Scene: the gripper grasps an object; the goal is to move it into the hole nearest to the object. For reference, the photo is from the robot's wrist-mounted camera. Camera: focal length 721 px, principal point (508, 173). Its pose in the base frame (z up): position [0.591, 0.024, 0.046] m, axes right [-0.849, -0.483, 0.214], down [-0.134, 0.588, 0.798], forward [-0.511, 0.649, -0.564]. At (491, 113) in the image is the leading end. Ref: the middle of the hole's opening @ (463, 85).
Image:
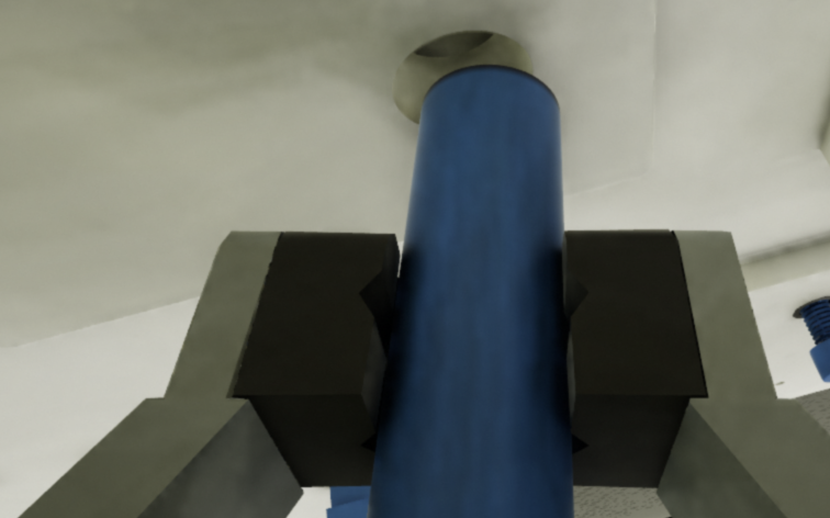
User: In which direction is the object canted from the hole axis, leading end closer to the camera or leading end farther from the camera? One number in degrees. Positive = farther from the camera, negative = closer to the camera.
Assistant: +6
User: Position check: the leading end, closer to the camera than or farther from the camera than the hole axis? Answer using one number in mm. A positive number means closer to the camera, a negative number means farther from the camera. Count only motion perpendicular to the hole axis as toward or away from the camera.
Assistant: -0.3
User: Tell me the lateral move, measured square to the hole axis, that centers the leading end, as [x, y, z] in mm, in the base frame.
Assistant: [2.0, 1.1, 0.0]
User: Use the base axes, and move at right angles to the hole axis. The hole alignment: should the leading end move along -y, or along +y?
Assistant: +y
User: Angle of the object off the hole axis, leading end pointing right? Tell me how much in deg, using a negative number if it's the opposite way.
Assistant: +13
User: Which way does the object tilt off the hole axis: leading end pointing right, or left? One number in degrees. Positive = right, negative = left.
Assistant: +13
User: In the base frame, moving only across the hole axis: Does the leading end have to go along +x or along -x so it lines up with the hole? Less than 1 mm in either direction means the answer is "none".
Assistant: +x
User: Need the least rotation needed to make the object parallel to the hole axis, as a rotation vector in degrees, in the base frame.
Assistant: [3, -14, 0]
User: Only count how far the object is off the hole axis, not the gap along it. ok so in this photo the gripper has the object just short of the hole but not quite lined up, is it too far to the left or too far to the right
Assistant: too far to the right
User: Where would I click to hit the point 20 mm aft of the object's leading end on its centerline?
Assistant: (483, 260)
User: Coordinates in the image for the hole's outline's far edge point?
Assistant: (475, 127)
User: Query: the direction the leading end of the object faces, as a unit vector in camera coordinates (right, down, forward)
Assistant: [0.02, -0.78, 0.63]
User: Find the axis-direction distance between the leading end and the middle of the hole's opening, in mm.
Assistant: 5.0
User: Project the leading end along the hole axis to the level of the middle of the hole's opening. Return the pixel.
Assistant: (482, 81)
